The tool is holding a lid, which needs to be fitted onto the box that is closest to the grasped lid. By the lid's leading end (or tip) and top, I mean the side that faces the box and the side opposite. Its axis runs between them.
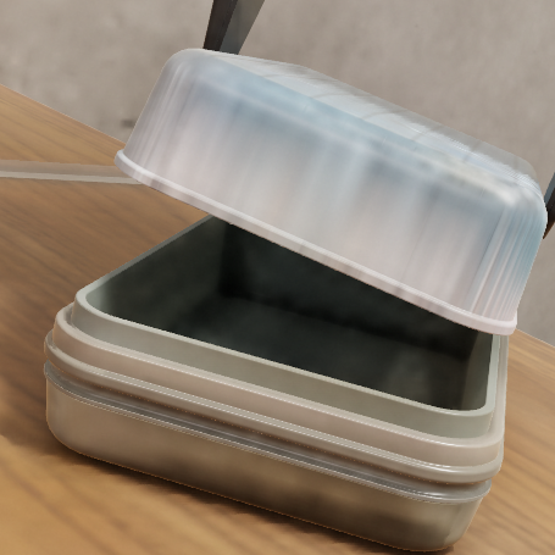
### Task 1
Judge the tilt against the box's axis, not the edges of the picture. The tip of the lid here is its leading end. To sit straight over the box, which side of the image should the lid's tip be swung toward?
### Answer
Right

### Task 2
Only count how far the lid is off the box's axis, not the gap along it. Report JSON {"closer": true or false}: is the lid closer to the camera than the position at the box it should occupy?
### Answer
{"closer": false}

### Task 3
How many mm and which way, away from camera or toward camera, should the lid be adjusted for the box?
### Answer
14.6 mm toward the camera.

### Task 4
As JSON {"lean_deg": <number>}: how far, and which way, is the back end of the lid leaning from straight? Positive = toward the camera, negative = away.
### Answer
{"lean_deg": -2}

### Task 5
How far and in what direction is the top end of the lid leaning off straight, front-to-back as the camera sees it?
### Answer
2° away from the camera

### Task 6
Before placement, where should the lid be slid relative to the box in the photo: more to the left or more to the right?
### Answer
It should be slid more to the left.

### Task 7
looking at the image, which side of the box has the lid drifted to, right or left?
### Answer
right

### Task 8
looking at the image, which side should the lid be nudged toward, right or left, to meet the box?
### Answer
left
